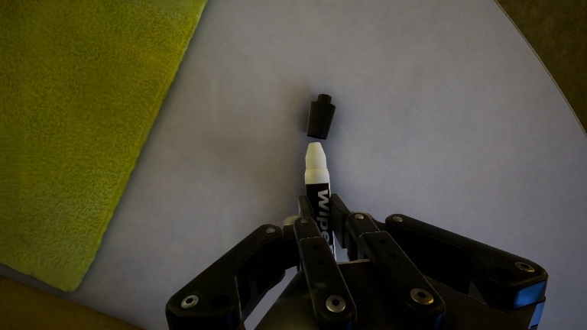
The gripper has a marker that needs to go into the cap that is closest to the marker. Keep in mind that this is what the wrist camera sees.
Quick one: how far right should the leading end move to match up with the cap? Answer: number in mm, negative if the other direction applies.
0.6

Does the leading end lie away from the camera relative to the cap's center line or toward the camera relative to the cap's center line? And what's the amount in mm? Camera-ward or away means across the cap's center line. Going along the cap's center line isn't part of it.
Unclear from this view: probably between 18.0 mm toward and 7.0 mm away. A closer look or another angle would help.

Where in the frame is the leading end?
(314, 143)

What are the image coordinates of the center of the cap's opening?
(316, 136)

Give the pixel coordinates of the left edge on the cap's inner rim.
(306, 134)

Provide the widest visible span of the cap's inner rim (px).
20

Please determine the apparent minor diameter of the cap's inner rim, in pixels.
2

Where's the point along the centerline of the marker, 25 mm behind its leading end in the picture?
(316, 178)

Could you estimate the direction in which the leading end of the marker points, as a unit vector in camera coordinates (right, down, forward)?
[-0.06, -1.00, 0.07]

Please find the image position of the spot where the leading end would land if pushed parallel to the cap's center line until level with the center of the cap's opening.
(316, 136)

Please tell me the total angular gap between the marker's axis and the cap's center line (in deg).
15.9
